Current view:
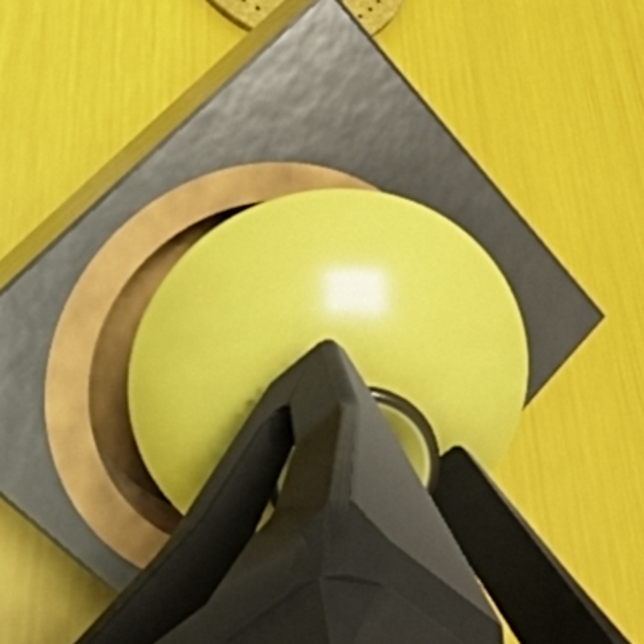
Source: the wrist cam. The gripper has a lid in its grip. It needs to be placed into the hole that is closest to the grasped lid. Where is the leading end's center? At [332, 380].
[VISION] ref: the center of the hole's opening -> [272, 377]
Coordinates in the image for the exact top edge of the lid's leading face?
[335, 187]
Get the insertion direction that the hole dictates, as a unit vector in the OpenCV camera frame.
[-0.35, -0.05, 0.94]
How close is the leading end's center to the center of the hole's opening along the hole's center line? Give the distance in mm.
29.7 mm
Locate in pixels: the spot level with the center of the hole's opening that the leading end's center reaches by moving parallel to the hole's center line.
[291, 340]
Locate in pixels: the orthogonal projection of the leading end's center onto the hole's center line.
[311, 423]
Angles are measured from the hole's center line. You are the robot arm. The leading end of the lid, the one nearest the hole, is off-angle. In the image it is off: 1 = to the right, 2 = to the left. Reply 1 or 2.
1
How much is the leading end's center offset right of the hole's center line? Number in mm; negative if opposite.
4.2
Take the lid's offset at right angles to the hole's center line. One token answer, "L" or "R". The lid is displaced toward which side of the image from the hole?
R
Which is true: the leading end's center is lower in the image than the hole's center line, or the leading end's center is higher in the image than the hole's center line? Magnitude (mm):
7.9 mm higher
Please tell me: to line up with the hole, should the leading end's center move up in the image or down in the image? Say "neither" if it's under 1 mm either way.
Down
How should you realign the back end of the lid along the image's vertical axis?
Tilt it up
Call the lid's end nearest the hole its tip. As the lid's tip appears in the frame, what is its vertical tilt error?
Tip tilted up
